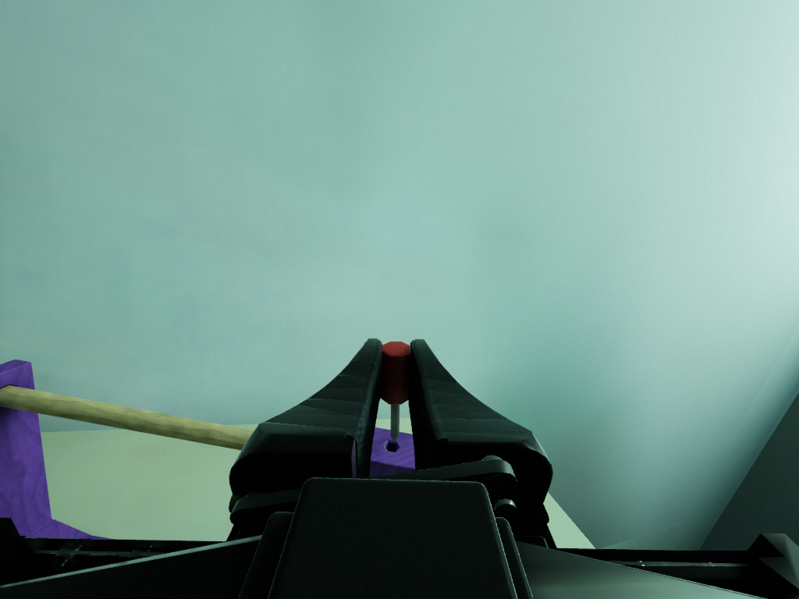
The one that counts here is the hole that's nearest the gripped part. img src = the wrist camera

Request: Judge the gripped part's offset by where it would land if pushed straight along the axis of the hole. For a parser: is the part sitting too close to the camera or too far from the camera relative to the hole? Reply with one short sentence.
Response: It is too close to the camera.

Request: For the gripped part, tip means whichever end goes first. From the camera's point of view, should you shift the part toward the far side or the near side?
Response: The far side

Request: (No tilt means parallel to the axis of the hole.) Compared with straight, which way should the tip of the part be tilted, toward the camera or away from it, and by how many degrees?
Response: Toward the camera, 6°

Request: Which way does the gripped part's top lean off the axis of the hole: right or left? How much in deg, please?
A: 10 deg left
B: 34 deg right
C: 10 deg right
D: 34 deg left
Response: A

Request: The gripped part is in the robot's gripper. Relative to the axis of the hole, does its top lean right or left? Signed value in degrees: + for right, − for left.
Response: -10
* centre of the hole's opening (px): (391, 445)
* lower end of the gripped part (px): (394, 439)
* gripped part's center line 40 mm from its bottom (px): (395, 364)
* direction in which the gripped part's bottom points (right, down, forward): [-0.02, 0.95, 0.32]
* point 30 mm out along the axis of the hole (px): (404, 391)
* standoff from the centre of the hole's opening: 6 mm
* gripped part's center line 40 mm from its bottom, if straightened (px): (413, 362)
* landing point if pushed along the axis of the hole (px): (392, 449)
